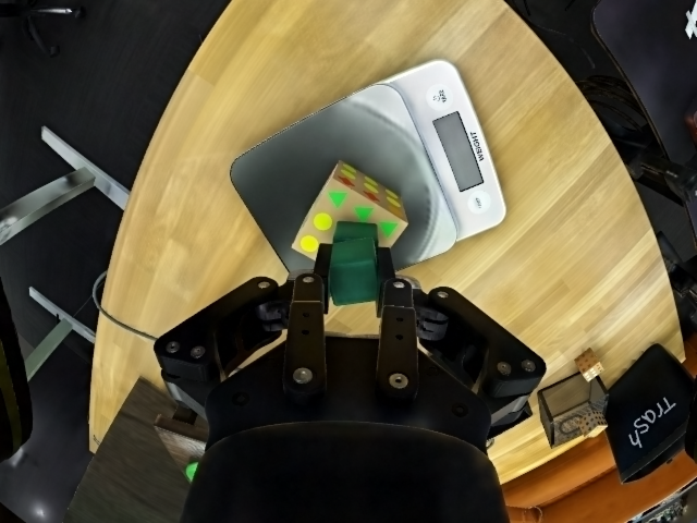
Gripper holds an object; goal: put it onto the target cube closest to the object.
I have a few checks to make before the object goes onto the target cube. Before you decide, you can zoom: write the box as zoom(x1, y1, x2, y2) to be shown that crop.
zoom(310, 200, 420, 310)
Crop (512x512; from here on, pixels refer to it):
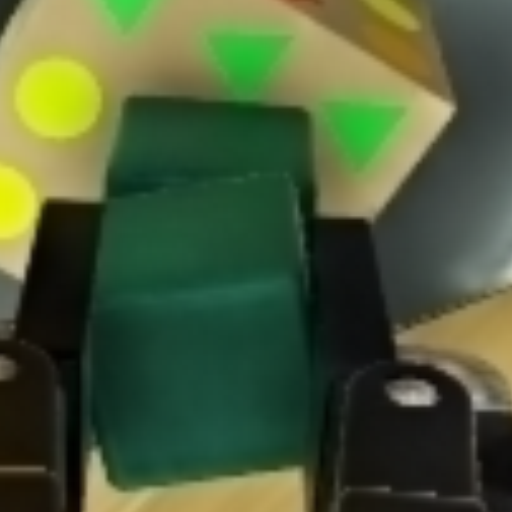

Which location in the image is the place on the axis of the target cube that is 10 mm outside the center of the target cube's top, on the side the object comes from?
(200, 313)

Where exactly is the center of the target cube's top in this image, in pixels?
(204, 272)

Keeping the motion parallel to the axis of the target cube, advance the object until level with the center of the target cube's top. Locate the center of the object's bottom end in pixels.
(203, 272)

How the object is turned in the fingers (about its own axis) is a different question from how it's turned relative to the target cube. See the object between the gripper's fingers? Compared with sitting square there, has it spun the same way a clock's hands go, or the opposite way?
It has spun the opposite way to a clock's hands, by 14°.

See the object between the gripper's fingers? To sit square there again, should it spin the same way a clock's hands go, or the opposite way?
It should spin the same way as a clock's hands, by 14°.

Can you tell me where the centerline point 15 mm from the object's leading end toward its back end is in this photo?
(202, 340)

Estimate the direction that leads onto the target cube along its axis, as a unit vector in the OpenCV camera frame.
[0.06, -0.49, 0.87]

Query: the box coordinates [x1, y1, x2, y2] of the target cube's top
[97, 170, 317, 367]

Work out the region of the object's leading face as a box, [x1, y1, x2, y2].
[78, 165, 321, 375]

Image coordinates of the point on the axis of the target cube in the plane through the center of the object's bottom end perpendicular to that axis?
(203, 274)

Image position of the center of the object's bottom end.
(203, 274)

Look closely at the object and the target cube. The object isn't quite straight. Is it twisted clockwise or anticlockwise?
anticlockwise

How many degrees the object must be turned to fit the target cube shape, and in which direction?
14° clockwise

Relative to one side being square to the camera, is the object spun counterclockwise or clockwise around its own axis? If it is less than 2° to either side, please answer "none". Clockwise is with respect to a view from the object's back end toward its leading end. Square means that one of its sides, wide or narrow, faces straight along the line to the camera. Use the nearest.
counterclockwise

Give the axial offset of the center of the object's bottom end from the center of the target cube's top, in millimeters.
0.5
